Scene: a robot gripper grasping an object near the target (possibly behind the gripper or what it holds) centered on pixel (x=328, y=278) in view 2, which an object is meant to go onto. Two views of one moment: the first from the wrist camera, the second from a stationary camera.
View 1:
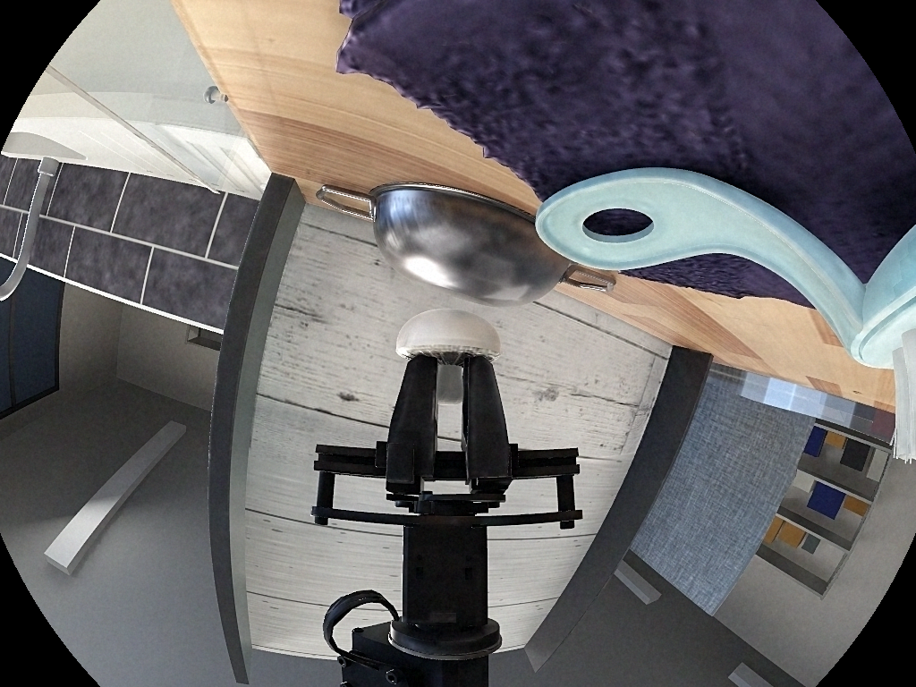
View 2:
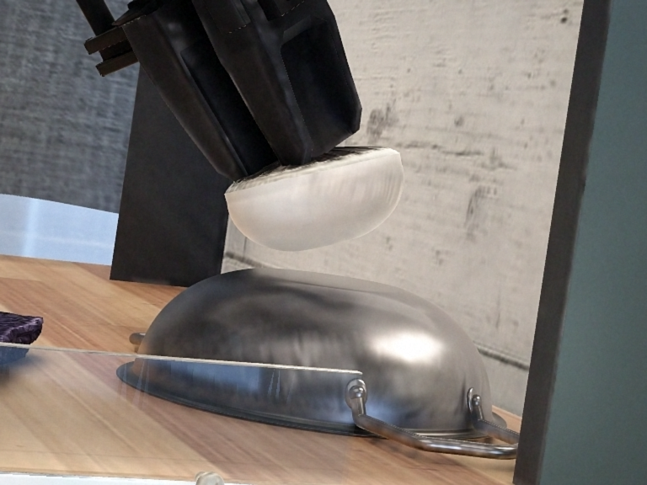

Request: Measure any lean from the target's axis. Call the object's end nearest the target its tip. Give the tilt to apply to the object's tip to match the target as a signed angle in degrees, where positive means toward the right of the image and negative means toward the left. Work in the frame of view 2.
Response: -20°
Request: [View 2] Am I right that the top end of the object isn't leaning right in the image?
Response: Yes
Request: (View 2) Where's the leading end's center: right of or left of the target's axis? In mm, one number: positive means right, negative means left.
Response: -1.5
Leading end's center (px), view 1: [451, 313]
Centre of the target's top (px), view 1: [452, 294]
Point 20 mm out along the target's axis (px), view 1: [439, 337]
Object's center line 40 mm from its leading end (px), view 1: [445, 404]
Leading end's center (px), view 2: [327, 244]
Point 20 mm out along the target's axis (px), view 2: [339, 199]
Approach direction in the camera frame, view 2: [-0.14, 0.99, 0.06]
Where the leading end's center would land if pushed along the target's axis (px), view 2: [322, 277]
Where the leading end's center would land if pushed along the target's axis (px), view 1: [456, 295]
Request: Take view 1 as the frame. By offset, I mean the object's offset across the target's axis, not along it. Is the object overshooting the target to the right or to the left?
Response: right
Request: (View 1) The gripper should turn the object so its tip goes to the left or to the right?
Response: So the tip goes to the right.
